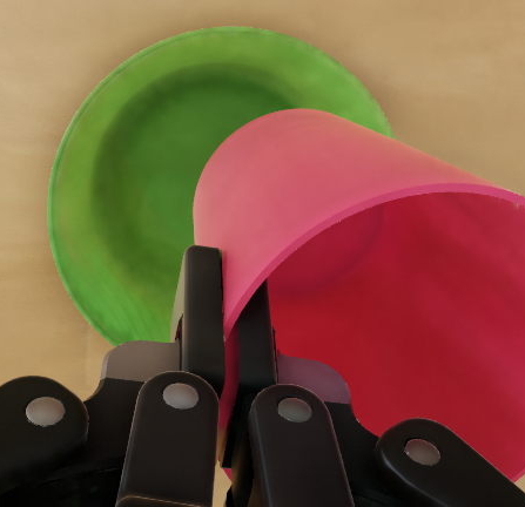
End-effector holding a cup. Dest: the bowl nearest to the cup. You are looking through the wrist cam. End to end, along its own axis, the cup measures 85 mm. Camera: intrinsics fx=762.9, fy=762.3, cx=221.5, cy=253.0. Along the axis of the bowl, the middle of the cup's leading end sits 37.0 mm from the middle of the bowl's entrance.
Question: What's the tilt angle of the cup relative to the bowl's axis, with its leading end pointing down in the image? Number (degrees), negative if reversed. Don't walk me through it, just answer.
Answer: -10

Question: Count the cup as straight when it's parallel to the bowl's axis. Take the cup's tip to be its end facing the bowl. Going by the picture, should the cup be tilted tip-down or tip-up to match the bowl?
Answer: tip-down

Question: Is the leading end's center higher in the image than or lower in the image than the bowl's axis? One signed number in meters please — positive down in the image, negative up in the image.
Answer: -0.0104

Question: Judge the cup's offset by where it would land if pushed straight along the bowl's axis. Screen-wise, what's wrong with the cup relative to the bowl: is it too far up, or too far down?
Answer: It's too far up on the screen.
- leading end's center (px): (291, 206)
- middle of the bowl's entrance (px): (230, 215)
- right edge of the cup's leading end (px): (386, 201)
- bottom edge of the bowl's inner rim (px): (230, 377)
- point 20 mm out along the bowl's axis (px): (239, 229)
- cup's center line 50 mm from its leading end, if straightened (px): (337, 252)
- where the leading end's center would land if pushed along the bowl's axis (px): (268, 183)
